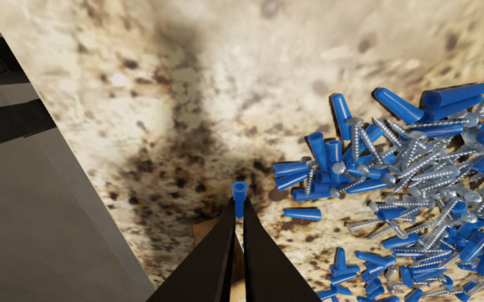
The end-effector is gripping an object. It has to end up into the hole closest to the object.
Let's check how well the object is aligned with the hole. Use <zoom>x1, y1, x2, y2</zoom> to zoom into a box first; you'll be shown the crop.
<zoom>180, 170, 300, 290</zoom>
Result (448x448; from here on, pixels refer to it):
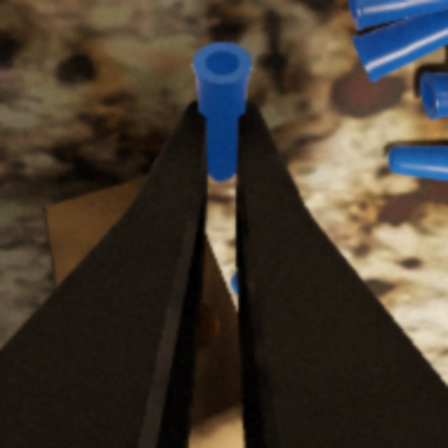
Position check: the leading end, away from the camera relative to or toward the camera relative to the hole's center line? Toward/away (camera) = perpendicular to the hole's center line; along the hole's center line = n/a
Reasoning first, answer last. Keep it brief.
Leading end at (221, 172), hole at (194, 325)
Gap along the axis ≈ 22.3 mm
Pushed straight in, it lands at (219, 250)
Its miss has a component of 75.0 px away from the camera
Scale that way ≈ 5.17 px/mm
Offset = 75.0 / 5.17 = 14.5 mm
Answer: away
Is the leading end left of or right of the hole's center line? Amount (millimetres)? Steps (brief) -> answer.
Leading end at (221, 172), hole at (194, 325)
Gap along the axis ≈ 22.3 mm
Pushed straight in, it lands at (219, 250)
Its miss has a component of 23.2 px right
Scale that way ≈ 5.29 px/mm
Offset = 23.2 / 5.29 = 4.4 mm
Answer: right, 4.4 mm
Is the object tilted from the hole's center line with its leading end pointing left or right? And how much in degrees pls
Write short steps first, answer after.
Leading end at (221, 172)
20 mm back along its center line: (222, 97)
If it were straight, that would be at (224, 89)
The difference has a component of 2.2 px left
At about 6.0 px/mm, that's 2.2 / 6.0 = 0.4 mm
Its tail end leans asin(0.4 / 20) = 1° that way, so its leading end points right
Answer: right, 1 deg
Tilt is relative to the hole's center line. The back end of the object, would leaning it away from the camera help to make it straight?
Yes
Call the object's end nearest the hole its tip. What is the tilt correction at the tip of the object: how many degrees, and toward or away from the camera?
5° toward the camera
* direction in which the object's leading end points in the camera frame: [-0.01, 0.84, 0.54]
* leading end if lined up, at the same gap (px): (194, 245)
